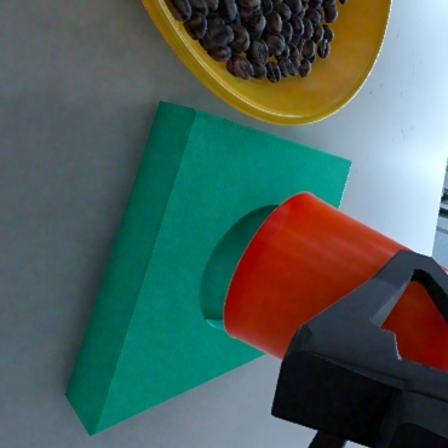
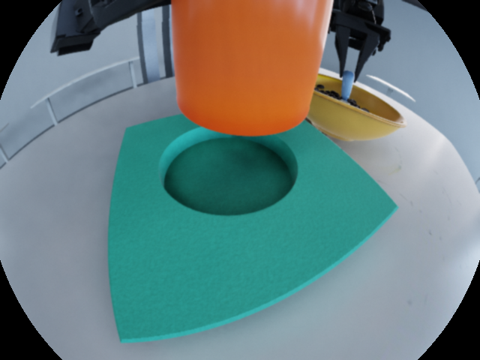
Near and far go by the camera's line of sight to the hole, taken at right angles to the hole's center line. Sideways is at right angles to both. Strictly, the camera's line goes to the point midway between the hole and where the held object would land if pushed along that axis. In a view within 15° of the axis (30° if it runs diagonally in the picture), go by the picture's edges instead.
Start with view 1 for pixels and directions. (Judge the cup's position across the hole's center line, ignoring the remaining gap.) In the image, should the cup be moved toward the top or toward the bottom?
Bottom
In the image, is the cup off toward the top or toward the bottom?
Top
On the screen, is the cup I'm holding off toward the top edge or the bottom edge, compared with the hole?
top
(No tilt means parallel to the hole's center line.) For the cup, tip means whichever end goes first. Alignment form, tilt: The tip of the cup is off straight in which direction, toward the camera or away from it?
The tip is off straight by 15° toward the camera.
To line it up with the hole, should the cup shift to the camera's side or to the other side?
the other side
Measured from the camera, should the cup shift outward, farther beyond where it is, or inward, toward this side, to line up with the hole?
Outward
